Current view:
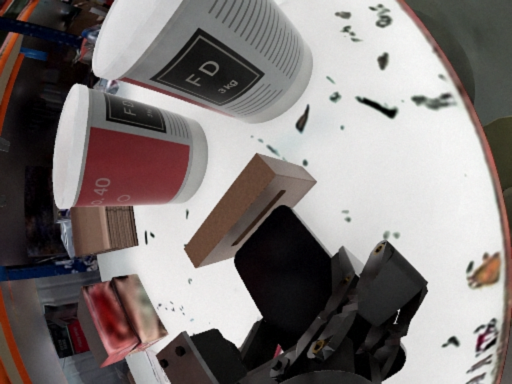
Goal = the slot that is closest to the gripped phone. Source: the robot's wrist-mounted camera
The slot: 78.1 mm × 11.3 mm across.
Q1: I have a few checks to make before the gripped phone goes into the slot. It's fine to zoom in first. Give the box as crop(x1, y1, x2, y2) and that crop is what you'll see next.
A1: crop(170, 174, 380, 384)
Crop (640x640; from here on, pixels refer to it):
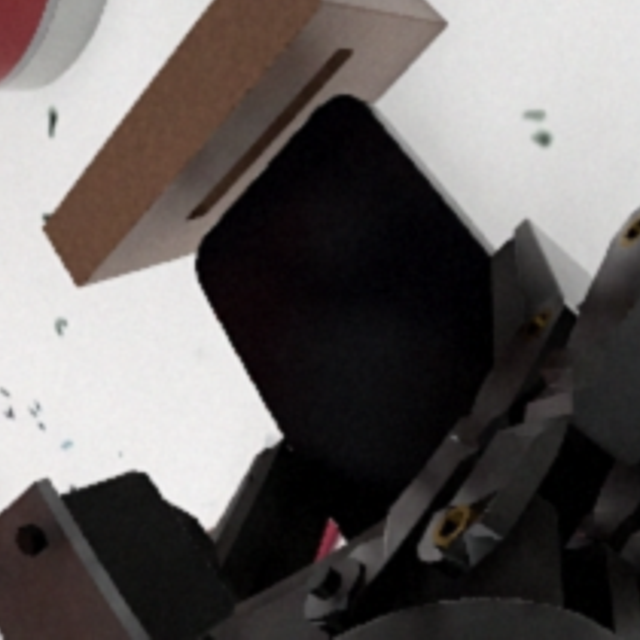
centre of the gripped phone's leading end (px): (267, 174)
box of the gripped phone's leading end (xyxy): [198, 95, 340, 244]
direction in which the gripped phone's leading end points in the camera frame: [-0.45, -0.61, 0.65]
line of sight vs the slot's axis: 71.6°
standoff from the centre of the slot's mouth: 9 mm
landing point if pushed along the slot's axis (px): (250, 152)
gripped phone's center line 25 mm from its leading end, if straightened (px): (318, 240)
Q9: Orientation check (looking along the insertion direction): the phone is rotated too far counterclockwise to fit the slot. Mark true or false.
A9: False
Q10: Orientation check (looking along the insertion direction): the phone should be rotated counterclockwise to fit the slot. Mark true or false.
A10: True
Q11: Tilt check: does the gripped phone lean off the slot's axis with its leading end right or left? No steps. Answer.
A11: right
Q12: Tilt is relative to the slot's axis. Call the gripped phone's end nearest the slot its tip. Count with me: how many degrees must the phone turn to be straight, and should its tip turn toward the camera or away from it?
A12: 16.4 degrees, toward the camera.
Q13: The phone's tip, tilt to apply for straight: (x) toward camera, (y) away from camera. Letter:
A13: x
